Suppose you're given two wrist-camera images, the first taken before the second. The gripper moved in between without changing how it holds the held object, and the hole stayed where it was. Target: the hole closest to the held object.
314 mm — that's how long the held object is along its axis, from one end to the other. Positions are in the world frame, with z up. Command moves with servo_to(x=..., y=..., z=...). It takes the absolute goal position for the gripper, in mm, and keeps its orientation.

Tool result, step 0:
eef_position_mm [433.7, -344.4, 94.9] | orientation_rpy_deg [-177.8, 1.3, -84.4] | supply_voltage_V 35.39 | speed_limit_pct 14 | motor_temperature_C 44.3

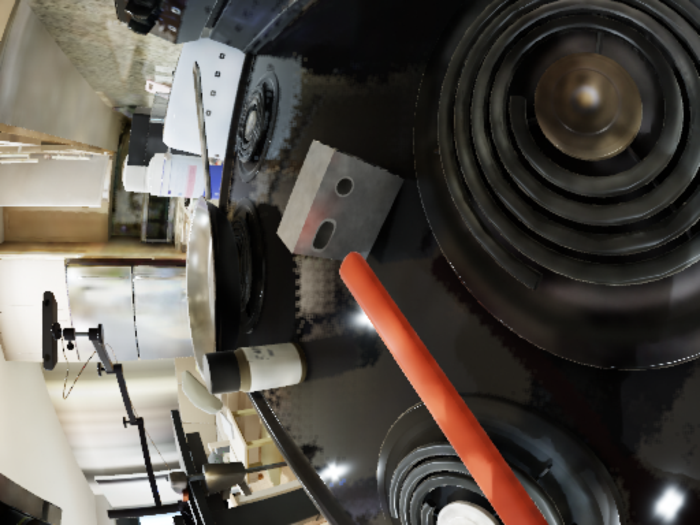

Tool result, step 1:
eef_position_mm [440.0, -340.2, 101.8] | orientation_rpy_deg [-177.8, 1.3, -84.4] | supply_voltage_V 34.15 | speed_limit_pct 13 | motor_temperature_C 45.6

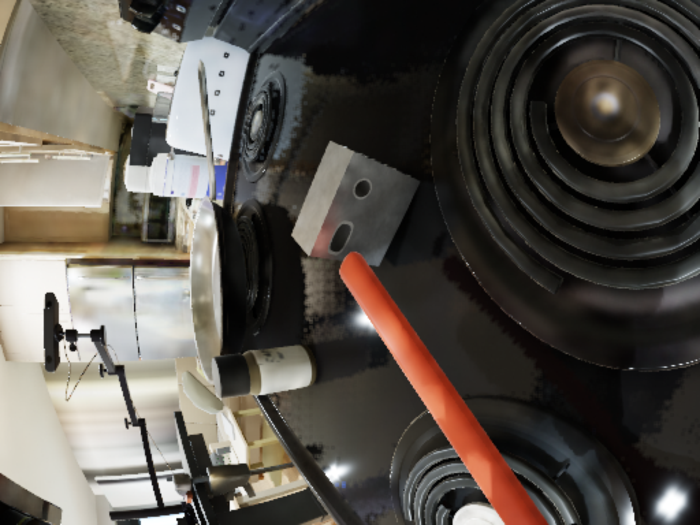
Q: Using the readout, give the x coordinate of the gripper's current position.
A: 440.0

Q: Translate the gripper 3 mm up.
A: servo_to(x=440.0, y=-340.2, z=104.8)

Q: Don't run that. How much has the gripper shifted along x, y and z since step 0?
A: [6.3, 4.2, 6.9]
